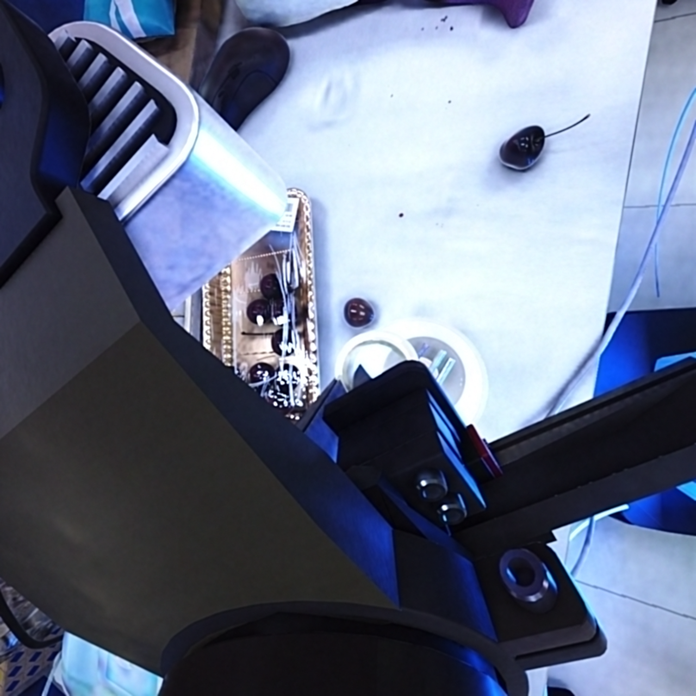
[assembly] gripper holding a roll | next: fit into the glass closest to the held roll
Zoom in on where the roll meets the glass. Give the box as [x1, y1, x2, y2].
[220, 190, 550, 520]
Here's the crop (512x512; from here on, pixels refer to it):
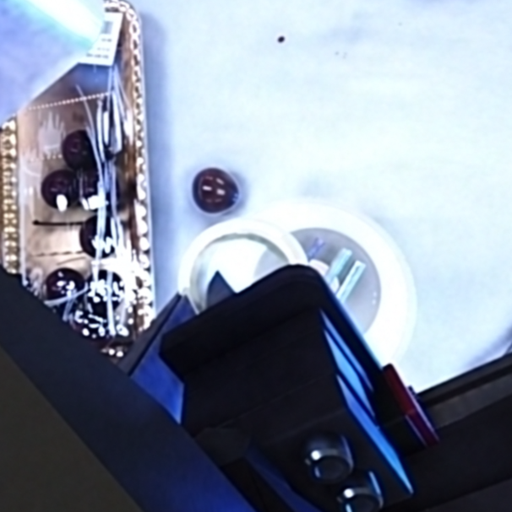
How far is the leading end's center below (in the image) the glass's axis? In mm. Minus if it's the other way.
-9.2
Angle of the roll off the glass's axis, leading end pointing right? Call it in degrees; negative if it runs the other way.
-4.9
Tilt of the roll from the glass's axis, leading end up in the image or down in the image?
Up
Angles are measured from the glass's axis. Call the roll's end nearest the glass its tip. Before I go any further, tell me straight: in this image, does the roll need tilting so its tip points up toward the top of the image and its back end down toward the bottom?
No
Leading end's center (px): (248, 276)
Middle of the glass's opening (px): (297, 300)
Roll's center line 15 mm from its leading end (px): (242, 284)
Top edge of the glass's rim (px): (296, 201)
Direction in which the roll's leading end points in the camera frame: [0.24, -0.12, 0.96]
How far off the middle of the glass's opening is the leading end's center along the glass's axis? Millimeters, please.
Unclear when looking along the axis: probably 13 to 30 mm. A look from the side would help.
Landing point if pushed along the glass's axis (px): (257, 275)
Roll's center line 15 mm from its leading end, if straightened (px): (238, 276)
